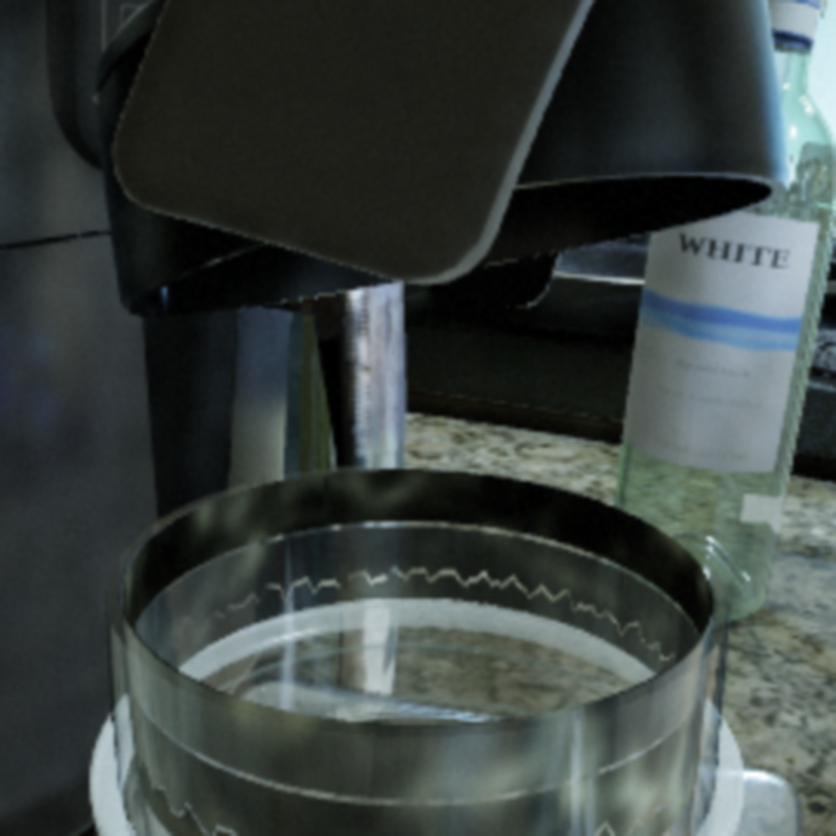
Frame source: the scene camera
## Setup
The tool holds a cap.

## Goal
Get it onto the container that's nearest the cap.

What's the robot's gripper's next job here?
Swing the cap's back end 14° right and 13° toward the camera, pivoting on its bottom. Move the cap 1.3 mm left and 12.6 mm toward the camera. Then guide it straight on.

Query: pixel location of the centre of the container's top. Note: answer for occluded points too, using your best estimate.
(419, 563)

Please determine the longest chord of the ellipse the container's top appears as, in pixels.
627

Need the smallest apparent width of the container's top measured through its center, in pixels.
273

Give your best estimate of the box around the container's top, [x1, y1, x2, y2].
[105, 464, 731, 737]

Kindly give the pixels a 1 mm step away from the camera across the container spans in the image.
5.2

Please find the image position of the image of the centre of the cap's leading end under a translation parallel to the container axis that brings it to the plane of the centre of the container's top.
(436, 507)
